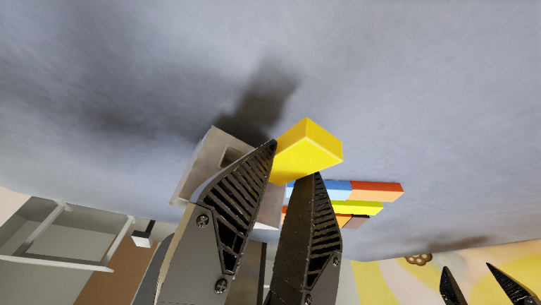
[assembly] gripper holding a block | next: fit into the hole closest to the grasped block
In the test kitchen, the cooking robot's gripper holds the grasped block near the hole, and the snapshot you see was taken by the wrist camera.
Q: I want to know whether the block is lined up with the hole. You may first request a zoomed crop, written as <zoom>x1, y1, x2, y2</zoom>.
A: <zoom>140, 80, 320, 260</zoom>
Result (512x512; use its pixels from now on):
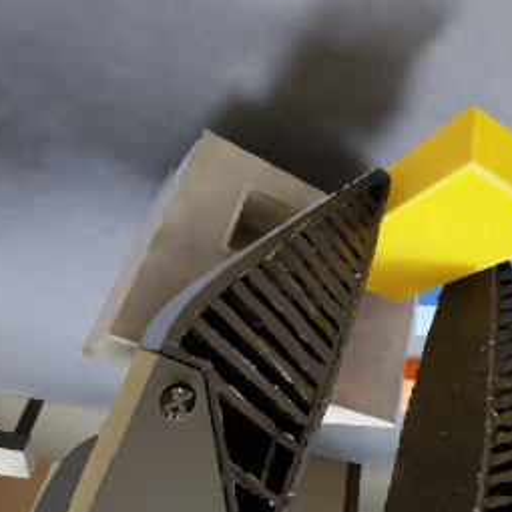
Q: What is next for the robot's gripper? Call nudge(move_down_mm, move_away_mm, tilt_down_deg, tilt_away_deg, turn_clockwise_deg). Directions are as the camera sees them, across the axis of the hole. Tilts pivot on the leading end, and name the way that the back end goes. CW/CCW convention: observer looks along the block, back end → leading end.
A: nudge(-12.9, -8.3, 4, -2, 0)
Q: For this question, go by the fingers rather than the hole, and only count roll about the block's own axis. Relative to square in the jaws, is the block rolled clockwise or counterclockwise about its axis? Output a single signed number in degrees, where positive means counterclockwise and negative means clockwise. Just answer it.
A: 1
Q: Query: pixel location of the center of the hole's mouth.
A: (293, 241)
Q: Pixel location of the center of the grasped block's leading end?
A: (358, 261)
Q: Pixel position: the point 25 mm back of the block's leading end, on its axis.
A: (416, 229)
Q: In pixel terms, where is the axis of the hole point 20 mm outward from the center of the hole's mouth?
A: (328, 220)
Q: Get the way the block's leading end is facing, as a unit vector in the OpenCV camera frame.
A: [-0.56, 0.38, 0.74]
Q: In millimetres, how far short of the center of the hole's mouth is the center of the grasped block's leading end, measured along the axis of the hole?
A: 12.5 mm
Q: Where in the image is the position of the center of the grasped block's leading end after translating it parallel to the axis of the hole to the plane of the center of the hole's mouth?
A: (335, 270)
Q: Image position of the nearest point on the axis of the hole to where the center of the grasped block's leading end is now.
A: (314, 228)
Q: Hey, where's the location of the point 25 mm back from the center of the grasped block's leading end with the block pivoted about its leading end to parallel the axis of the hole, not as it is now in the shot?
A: (417, 237)
